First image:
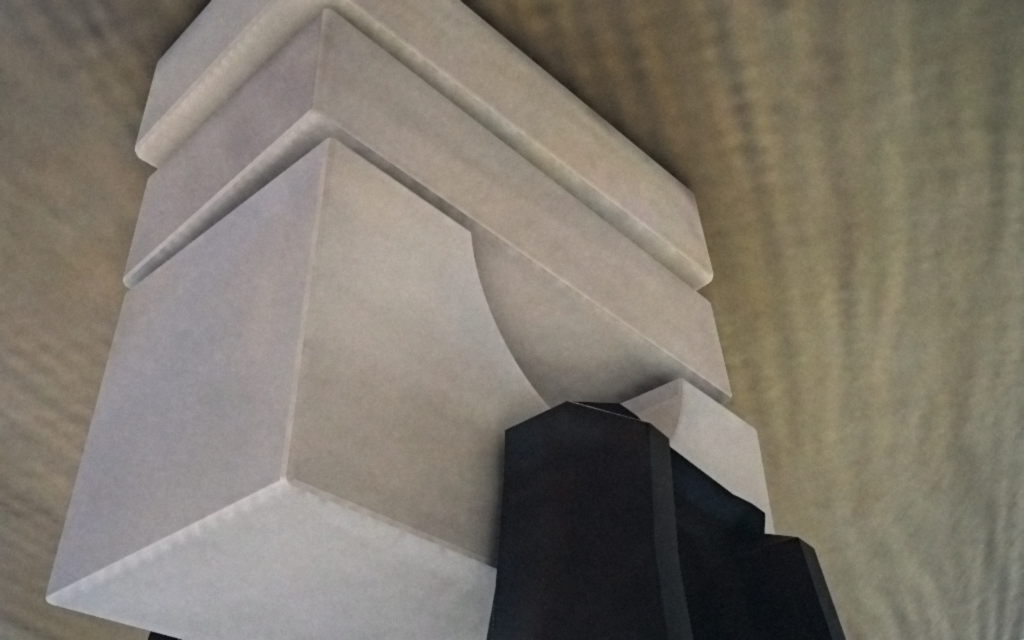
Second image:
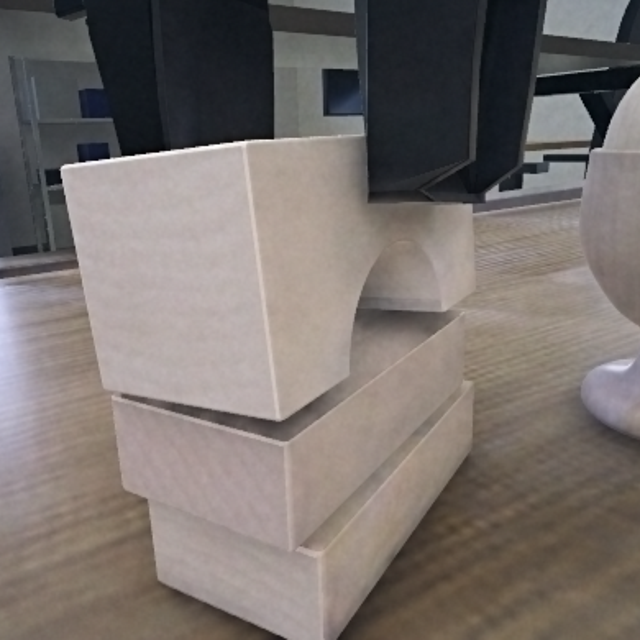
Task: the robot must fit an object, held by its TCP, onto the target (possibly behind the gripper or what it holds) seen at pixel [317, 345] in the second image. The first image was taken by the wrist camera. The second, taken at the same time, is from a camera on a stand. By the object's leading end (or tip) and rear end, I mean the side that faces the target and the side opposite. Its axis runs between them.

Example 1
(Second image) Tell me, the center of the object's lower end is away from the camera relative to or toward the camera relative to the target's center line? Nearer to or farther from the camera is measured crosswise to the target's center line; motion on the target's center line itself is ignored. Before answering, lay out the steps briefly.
The second image: leading end at x=320, y=333, target at x=317, y=345
The first image: leading end at x=474, y=366, target at x=457, y=349
Let g be the gap along the axis, d the offset away from the second image's camera, and s the offset to the right in the second image
s ≈ 0.6 mm
In the second image it looks 1.9 mm out along the axis: 0.95 g + 0.32 d = 1.9
In the first image it looks 1.6 mm across the axis (right is positive): -0.97 d + 0.23 s = 1.6
Solving: g = 2.5 mm, d = -1.5 mm
Final answer: toward
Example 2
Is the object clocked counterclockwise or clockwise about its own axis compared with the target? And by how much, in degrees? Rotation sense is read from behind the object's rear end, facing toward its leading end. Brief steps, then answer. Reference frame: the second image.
Across its leading end, its midline runs from x=248, y=327 to x=405, y=339
Matched to the target, that would run from x=248, y=327 to x=406, y=339
So it's rolled about 1° clockwise
Final answer: clockwise, 1°
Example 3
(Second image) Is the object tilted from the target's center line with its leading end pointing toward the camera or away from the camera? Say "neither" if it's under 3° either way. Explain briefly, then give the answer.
If it were straight, the object would be seen about 72° from end-on
It's seen about 74° from end-on
Its rear end leans 74 - 72 = 2° away from the camera, so its leading end points toward the camera
Final answer: neither
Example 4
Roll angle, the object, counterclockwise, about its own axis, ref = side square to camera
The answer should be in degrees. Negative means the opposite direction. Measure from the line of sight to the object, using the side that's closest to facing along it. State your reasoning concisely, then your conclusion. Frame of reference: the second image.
Across its leading end, its midline runs from x=248, y=327 to x=405, y=339
Square to the camera, that would run from x=228, y=342 to x=413, y=323
So it's rolled about 34° clockwise
Final answer: -34
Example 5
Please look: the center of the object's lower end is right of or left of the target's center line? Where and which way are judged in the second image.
right
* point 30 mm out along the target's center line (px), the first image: x=465, y=631
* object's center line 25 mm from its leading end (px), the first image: x=470, y=608
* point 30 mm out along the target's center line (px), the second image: x=311, y=153
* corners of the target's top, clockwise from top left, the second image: x=105, y=393, x=333, y=294, x=469, y=310, x=287, y=443
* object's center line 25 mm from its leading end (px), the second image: x=304, y=171
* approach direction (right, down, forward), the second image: [0.03, 0.96, 0.27]
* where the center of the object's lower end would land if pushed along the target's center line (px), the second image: x=321, y=348
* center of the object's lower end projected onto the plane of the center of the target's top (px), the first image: x=473, y=347
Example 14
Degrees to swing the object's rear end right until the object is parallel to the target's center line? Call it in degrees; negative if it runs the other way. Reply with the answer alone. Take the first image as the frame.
3
